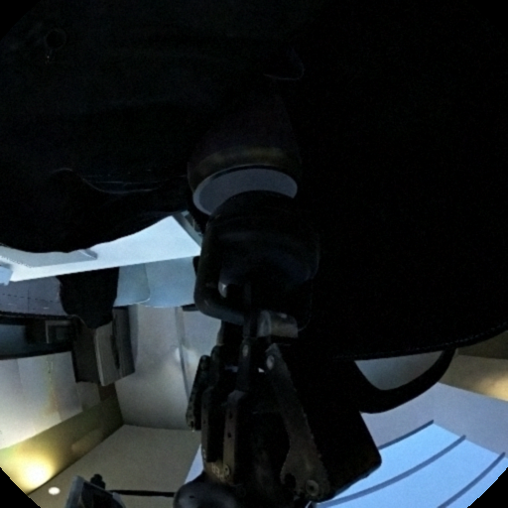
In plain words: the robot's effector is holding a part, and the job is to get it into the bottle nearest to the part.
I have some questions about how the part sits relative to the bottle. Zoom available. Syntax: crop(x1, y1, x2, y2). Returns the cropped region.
crop(160, 110, 350, 300)
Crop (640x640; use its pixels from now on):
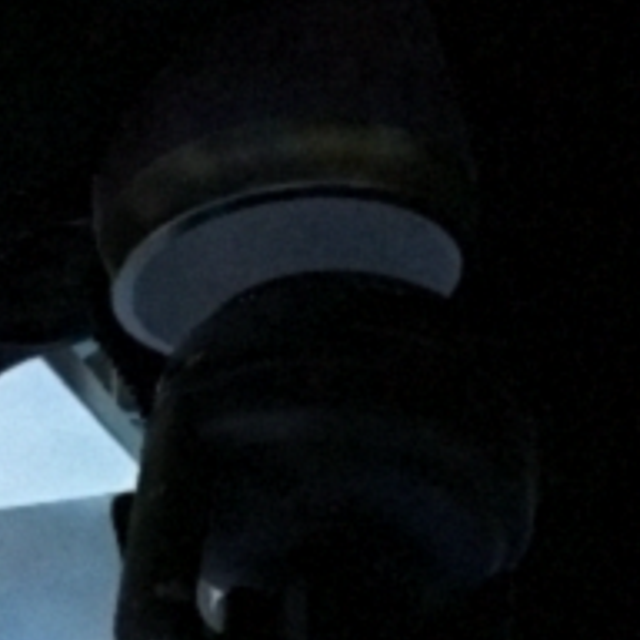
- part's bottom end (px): (347, 397)
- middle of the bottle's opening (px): (297, 293)
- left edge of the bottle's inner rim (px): (136, 320)
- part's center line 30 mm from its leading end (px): (335, 519)
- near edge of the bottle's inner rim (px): (279, 199)
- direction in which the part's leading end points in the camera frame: [0.10, -0.83, 0.55]
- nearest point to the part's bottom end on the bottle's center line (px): (310, 389)
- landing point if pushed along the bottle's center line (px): (333, 304)
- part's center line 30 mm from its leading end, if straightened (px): (368, 537)
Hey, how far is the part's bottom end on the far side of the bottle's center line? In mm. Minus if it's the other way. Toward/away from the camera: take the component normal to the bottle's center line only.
7.5
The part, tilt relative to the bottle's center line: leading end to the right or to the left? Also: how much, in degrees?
right, 11°
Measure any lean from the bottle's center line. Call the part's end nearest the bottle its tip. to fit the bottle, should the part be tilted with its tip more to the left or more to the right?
left
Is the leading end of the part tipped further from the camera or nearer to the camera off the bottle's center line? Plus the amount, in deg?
further, 21°
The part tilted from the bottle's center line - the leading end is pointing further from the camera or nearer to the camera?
further
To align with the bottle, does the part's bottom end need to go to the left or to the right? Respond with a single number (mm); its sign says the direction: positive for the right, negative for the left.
-7.4
